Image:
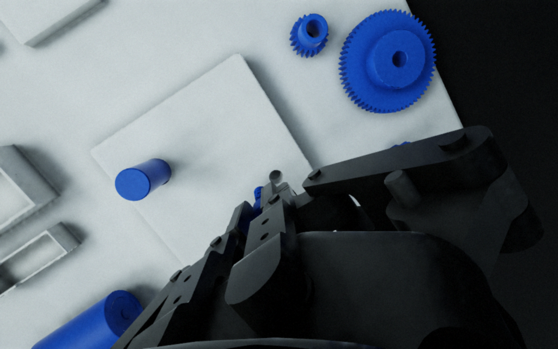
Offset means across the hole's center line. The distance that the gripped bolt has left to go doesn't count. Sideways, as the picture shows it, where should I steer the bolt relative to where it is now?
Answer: Further right
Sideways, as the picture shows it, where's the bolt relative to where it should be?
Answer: Too far left
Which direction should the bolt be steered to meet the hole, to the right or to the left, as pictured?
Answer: It should be steered to the right.
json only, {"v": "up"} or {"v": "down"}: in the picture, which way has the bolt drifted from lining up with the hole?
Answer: {"v": "down"}
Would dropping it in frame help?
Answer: No
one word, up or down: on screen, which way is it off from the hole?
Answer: down
